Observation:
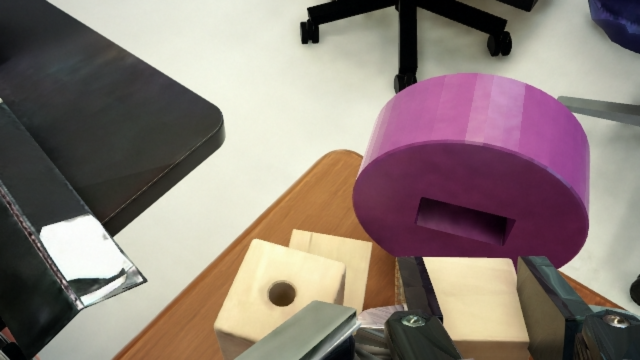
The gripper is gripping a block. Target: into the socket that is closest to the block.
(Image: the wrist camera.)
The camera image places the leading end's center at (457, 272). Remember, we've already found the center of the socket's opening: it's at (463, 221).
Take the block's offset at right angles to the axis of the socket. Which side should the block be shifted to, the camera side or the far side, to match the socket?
The far side, 8 mm.
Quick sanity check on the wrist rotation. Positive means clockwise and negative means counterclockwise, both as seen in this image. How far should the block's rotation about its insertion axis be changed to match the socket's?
4°
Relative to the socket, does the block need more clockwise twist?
Yes.
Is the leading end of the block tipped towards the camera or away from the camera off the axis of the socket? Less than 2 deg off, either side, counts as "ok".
away
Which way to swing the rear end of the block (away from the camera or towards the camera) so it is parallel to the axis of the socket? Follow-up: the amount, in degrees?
9 deg away
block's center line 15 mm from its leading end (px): (465, 313)
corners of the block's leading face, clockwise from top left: (410, 255), (511, 256), (502, 288), (406, 286)
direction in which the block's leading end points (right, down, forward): [0.03, -0.66, 0.75]
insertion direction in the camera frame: [0.28, -0.75, 0.60]
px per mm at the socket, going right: 3.0
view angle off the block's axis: 51 deg
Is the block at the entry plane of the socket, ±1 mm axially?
no
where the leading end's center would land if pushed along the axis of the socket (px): (468, 208)
